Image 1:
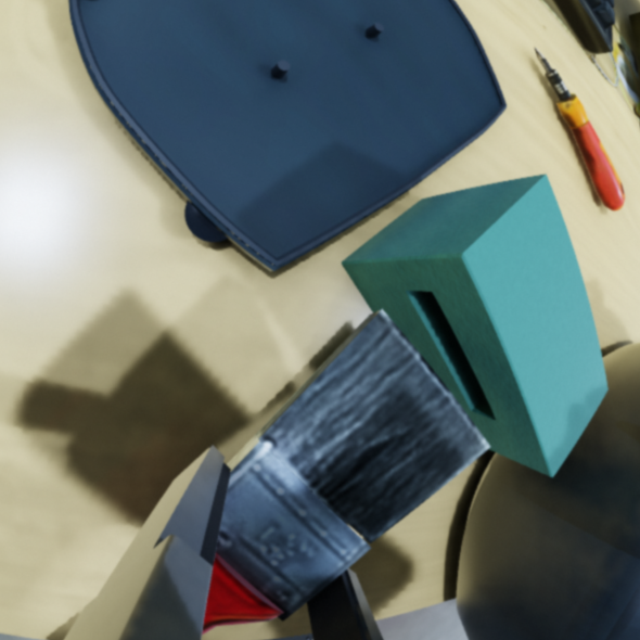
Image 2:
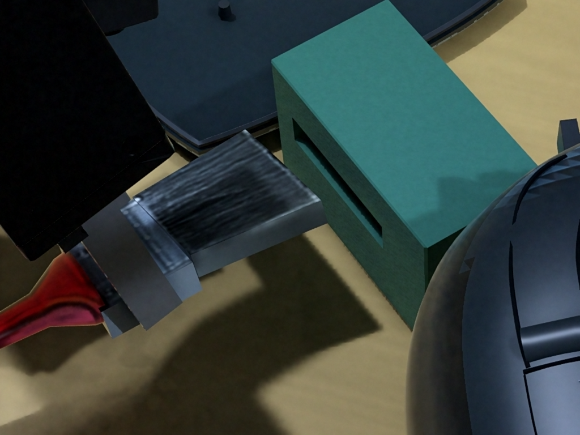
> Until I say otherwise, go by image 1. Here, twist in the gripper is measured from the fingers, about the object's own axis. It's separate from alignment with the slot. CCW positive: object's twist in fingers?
+4°
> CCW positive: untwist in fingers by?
-4°
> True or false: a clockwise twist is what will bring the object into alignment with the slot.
True
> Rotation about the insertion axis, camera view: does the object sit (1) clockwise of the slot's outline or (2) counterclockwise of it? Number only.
2
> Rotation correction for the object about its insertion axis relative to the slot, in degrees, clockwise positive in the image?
+18
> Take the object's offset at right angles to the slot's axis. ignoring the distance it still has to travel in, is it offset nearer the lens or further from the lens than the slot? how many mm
nearer the lens, 9.7 mm
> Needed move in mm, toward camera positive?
-9.7 mm
